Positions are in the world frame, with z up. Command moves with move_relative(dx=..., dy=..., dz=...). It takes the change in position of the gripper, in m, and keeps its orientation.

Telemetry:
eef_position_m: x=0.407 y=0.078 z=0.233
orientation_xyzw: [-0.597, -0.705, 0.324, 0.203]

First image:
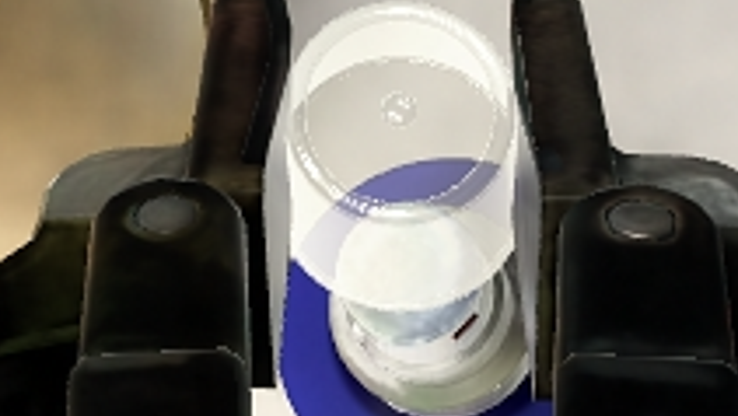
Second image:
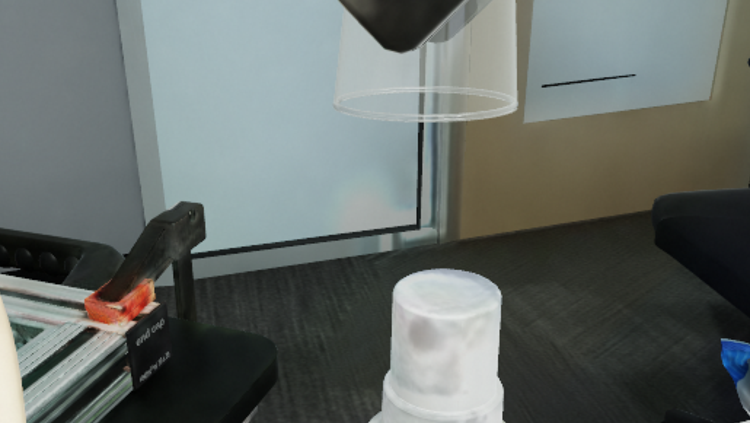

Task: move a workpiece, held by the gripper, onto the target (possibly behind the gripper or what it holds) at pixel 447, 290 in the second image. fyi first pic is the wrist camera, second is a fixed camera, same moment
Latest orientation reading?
[-0.597, -0.705, 0.324, 0.203]
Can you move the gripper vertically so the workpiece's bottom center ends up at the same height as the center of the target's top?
move_relative(dx=0.000, dy=0.000, dz=-0.030)
